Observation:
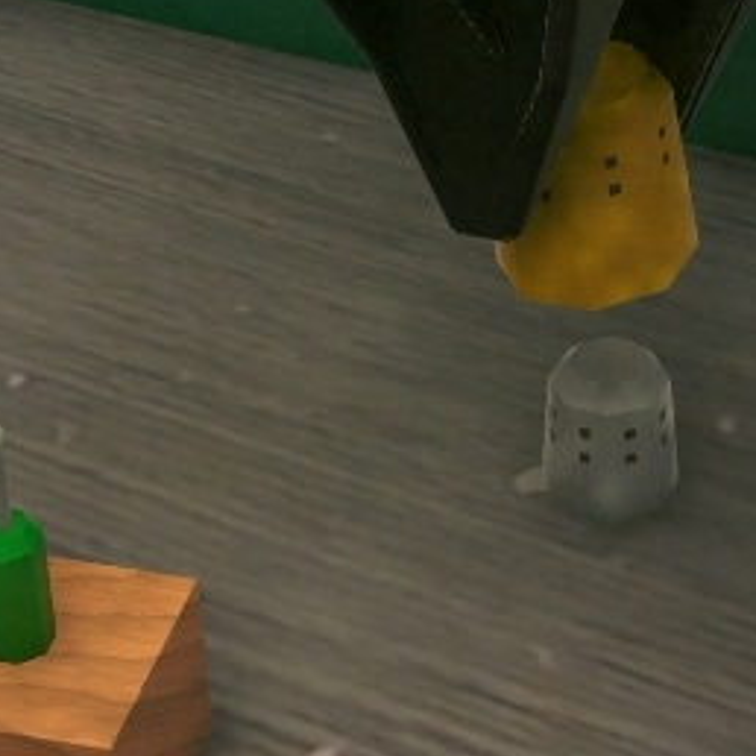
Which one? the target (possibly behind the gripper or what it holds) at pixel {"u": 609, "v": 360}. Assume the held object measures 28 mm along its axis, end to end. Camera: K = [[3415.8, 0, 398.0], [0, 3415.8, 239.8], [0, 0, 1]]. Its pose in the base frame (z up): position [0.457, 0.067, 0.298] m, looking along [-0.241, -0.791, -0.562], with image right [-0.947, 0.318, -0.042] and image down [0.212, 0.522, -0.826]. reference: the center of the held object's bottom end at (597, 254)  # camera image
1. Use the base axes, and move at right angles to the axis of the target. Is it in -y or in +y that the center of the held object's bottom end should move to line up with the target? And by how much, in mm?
-y, 0.7 mm

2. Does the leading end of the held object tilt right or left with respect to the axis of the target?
Right

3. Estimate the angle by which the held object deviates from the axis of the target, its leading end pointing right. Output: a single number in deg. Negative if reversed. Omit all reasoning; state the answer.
6

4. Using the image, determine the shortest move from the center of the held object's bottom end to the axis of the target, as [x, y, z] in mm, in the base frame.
[-1.8, -0.7, 0.0]

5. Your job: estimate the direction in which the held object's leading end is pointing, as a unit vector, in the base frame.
[-0.09, 0.05, -0.99]

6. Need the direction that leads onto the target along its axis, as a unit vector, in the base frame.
[0.00, 0.00, -1.00]

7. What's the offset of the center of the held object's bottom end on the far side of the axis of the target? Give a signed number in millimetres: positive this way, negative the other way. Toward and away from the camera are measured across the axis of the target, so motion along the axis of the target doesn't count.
-1.3

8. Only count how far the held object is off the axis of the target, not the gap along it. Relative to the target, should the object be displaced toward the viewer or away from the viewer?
Away from the viewer

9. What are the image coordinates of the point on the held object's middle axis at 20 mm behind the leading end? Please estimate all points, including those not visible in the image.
(580, 127)

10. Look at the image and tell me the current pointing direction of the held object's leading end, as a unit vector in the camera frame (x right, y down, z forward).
[0.14, 0.83, 0.54]

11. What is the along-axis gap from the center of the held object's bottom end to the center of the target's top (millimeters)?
18.4 mm

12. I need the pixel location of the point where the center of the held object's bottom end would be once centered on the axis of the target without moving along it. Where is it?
(607, 248)

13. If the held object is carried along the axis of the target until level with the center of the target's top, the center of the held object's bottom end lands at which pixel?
(598, 365)
